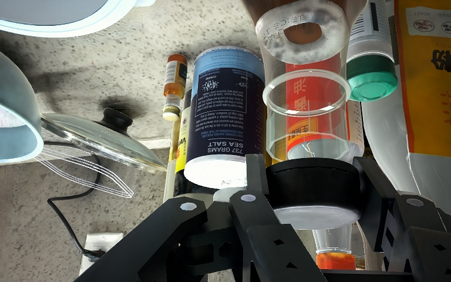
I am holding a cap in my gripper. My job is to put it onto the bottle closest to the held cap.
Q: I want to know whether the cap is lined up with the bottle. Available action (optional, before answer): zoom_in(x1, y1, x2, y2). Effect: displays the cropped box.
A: zoom_in(220, 90, 370, 240)
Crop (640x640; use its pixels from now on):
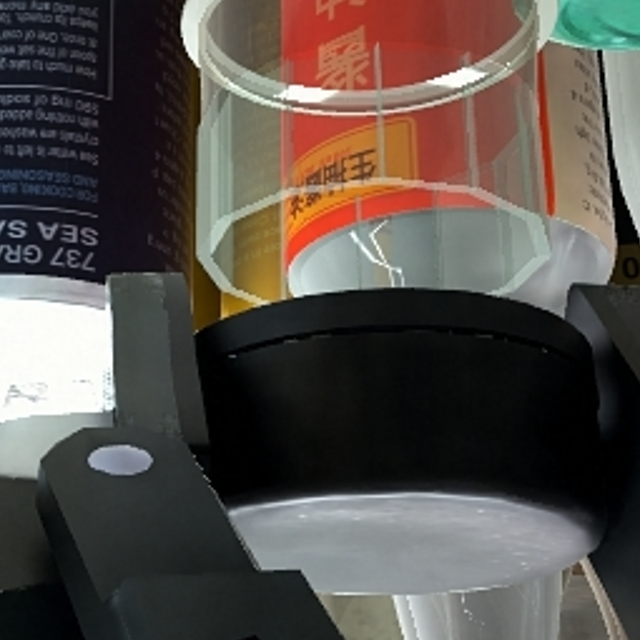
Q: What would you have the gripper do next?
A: It's lined up and straight, so push it straight on.
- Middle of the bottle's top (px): (371, 255)
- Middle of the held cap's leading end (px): (376, 365)
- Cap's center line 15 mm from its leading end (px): (385, 516)
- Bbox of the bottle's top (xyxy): [197, 177, 550, 321]
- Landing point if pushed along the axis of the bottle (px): (372, 255)
